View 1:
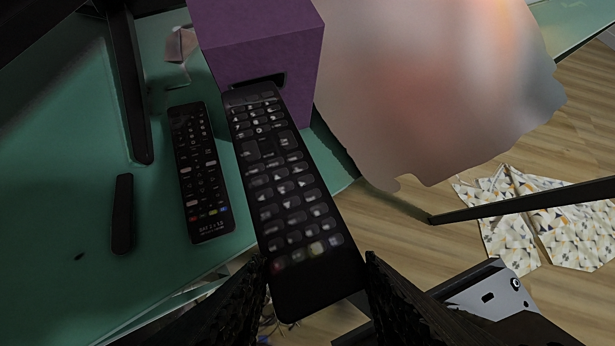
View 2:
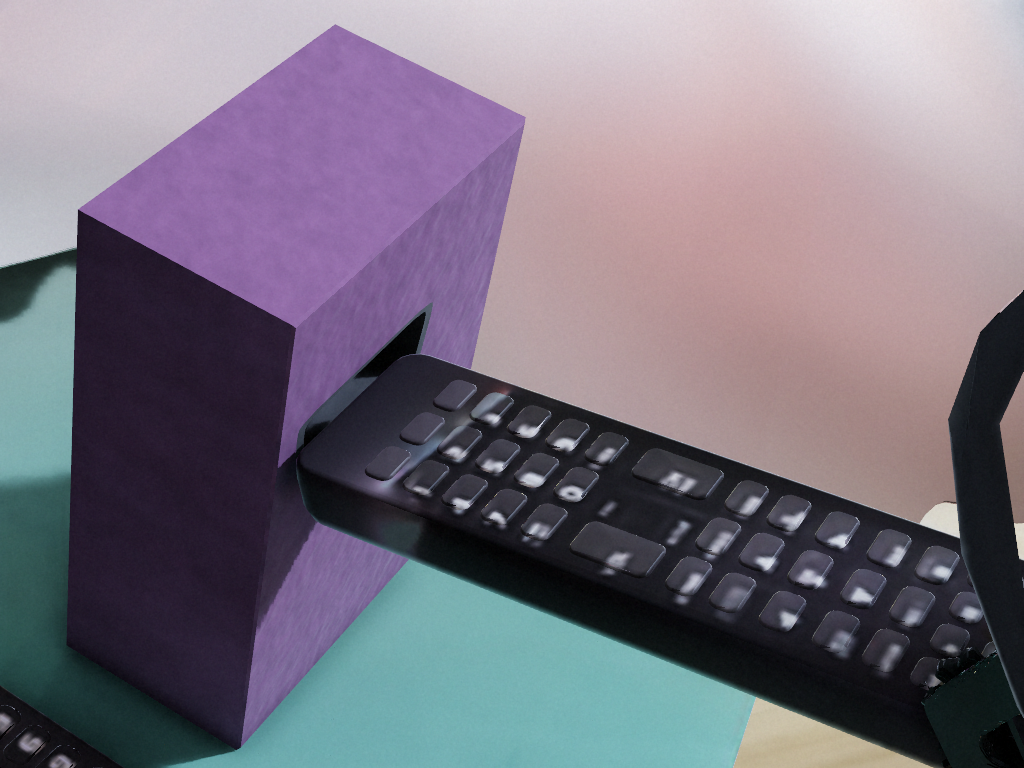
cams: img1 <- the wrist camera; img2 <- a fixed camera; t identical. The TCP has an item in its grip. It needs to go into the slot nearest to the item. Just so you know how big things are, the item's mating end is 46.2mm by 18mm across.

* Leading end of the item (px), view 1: (249, 93)
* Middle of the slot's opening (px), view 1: (259, 86)
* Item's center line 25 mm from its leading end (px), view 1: (256, 111)
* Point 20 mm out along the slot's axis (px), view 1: (266, 103)
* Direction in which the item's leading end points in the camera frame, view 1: [-0.37, -0.79, 0.49]
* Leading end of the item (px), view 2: (350, 431)
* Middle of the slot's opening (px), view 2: (363, 394)
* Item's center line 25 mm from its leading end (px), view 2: (450, 469)
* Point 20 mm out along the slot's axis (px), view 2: (441, 437)
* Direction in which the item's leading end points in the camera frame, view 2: [-0.86, -0.30, 0.41]
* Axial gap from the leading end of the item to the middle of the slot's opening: 3.8 mm
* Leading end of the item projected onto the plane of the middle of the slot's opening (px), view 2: (335, 423)
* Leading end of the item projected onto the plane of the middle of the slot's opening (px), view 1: (248, 89)

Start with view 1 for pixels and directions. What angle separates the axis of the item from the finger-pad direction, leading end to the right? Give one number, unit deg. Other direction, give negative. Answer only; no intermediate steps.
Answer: -21

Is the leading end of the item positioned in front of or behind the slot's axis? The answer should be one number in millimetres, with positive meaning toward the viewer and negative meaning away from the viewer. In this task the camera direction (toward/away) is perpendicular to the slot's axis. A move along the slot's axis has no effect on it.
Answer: 0.6

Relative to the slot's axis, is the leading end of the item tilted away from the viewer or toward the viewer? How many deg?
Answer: 12° away

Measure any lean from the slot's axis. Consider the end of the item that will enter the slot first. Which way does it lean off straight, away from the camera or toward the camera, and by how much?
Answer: Away from the camera, 12°
